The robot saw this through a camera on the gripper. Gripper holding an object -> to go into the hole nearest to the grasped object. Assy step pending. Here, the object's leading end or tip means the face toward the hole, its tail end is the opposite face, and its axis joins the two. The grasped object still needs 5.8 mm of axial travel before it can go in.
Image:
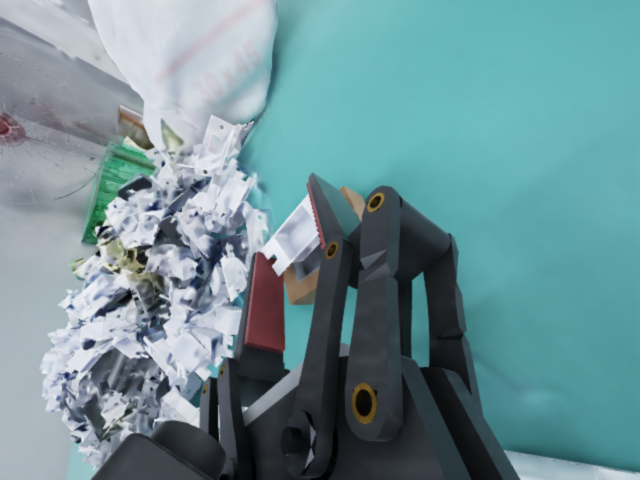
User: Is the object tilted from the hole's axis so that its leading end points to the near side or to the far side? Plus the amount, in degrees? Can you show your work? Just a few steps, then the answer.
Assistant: If it were straight, the object would be seen about 47° from end-on
It's seen about 34° from end-on
Its tail end leans 47 - 34 = 13° to the near side, so its leading end points to the far side
=> far side, 13°

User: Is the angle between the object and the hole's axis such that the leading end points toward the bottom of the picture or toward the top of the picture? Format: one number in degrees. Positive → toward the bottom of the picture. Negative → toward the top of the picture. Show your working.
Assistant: Leading end at (308, 234)
10 mm back along its center line: (299, 233)
If it were straight, that would be at (297, 231)
The difference has a component of 1.6 px toward the bottom of the picture
At about 1.47 px/mm, that's 1.6 / 1.47 = 1.1 mm
Its tail end leans asin(1.1 / 10) = 6° that way, so its leading end points toward the top of the picture
=> -6

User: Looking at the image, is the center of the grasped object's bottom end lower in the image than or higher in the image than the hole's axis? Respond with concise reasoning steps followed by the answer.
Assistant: Leading end at (308, 234), hole at (309, 254)
Gap along the axis ≈ 5.8 mm
Pushed straight in, it lands at (313, 236)
Its miss has a component of 18.5 px toward the top of the picture
Scale that way ≈ 1.37 px/mm
Offset = 18.5 / 1.37 = 13.5 mm
=> higher

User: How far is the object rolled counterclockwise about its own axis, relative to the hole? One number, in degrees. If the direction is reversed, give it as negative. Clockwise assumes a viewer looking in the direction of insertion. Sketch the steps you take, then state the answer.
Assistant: Across its leading end, its midline runs from (294, 249) to (323, 218)
Matched to the hole, that would run from (292, 246) to (325, 221)
So it's rolled about 12° counterclockwise
=> 12
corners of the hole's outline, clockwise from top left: (290, 251), (321, 226), (332, 257), (298, 280)
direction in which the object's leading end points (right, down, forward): [0.51, 0.04, 0.86]
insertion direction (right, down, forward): [0.66, 0.18, 0.72]
